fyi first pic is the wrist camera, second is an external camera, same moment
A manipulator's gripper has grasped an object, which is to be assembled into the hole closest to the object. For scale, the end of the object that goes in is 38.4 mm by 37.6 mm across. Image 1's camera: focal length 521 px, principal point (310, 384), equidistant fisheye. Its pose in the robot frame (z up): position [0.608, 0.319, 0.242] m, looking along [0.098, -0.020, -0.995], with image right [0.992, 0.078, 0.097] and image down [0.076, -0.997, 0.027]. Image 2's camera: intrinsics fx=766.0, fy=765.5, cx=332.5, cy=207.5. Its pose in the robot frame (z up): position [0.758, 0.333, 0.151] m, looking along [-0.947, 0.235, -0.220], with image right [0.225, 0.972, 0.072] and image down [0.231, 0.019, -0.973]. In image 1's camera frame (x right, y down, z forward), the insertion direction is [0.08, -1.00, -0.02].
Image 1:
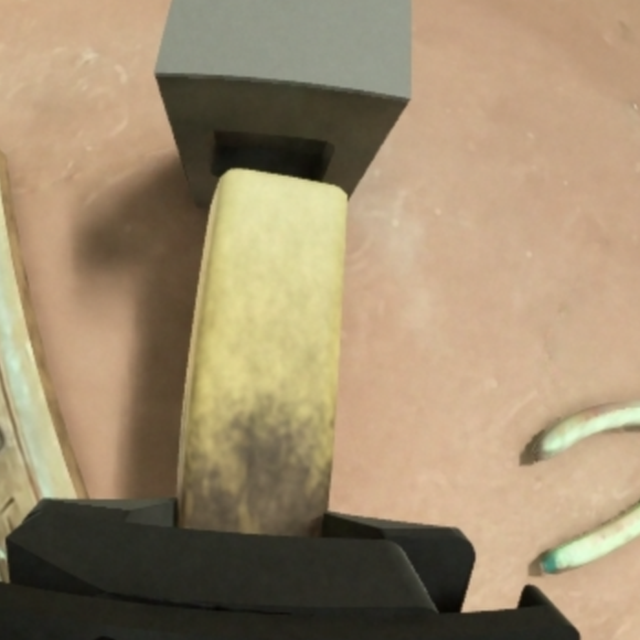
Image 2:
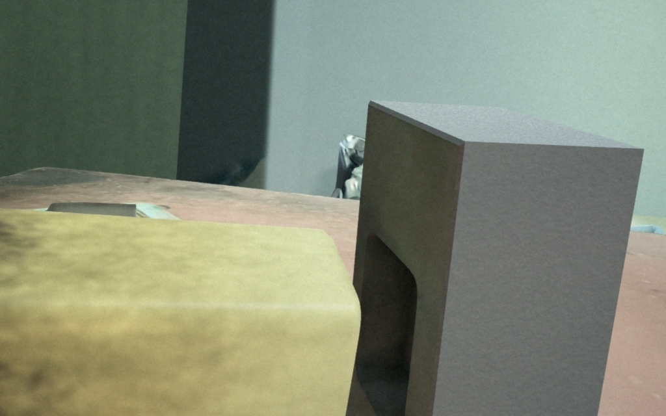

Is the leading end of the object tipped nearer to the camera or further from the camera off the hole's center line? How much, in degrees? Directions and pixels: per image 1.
Further, 1.2°
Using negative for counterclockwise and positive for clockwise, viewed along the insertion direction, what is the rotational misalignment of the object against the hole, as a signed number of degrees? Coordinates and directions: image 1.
+9.3°
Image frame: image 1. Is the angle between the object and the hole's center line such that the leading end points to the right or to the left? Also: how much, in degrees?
Right, 0.7°
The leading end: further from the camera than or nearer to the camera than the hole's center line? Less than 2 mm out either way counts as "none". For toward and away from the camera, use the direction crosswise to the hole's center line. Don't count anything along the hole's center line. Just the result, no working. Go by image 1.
none
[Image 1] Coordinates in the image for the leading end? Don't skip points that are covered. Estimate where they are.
(275, 194)
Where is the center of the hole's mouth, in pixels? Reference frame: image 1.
(267, 160)
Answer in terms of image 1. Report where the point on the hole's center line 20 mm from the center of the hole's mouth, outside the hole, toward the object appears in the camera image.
(261, 220)
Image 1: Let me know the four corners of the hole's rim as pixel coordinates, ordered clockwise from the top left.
(202, 129), (338, 142), (319, 187), (211, 177)
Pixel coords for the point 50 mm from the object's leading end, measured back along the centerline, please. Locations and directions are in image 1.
(258, 356)
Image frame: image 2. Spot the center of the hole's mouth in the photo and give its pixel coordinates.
(382, 333)
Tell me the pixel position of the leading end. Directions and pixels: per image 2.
(335, 337)
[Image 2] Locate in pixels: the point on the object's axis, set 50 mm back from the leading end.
(94, 336)
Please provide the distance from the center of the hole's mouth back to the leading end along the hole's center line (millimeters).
11.6 mm
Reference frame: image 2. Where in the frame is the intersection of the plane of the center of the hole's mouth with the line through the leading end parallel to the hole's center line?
(387, 336)
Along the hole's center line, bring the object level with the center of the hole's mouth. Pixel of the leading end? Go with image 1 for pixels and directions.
(278, 161)
